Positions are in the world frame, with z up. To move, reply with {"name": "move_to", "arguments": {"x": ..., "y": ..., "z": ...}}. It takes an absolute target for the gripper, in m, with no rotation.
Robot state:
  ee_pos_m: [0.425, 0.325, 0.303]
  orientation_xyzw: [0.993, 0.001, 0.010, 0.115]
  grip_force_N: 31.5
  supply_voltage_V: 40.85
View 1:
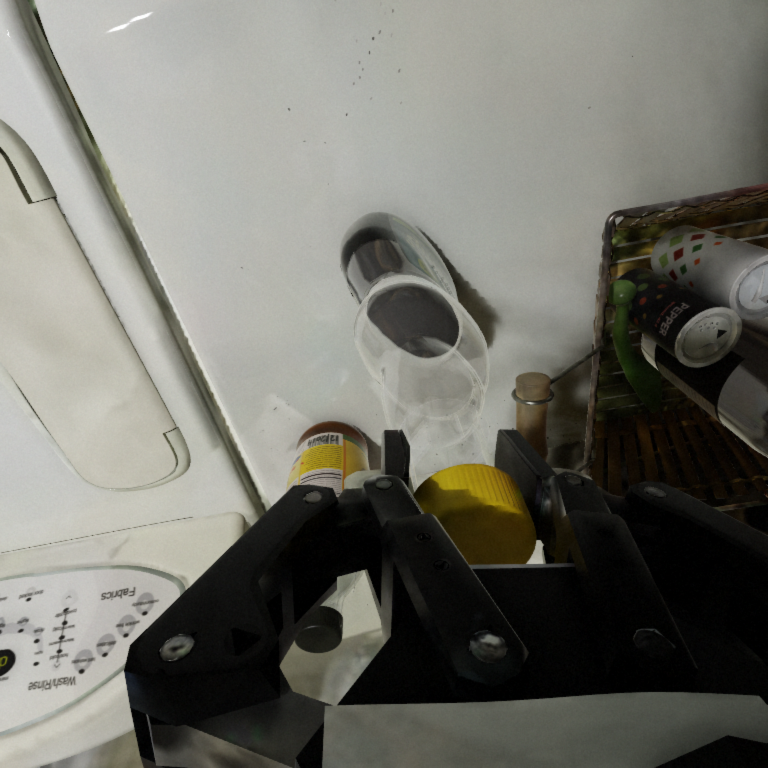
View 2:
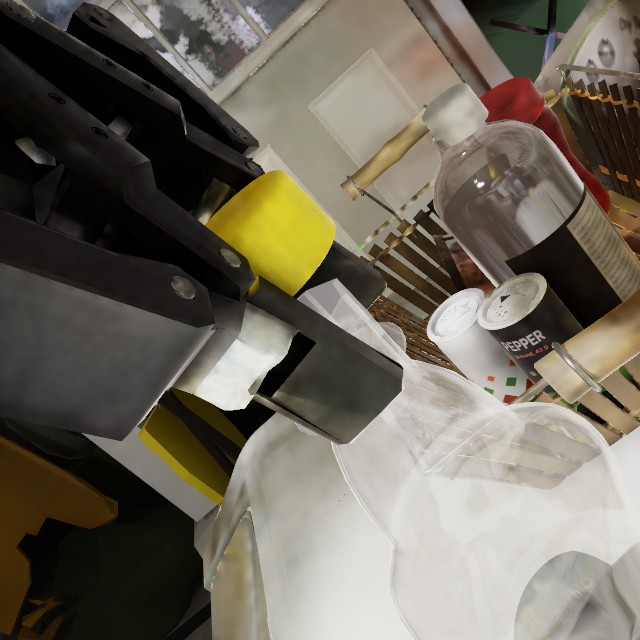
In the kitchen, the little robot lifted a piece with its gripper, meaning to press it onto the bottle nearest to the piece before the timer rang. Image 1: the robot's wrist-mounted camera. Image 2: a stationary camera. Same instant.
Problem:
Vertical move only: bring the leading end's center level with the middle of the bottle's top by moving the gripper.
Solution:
{"name": "move_to", "arguments": {"x": 0.425, "y": 0.325, "z": 0.292}}
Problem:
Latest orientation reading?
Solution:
[0.993, 0.001, 0.010, 0.115]
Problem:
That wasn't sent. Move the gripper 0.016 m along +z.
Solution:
{"name": "move_to", "arguments": {"x": 0.425, "y": 0.325, "z": 0.319}}
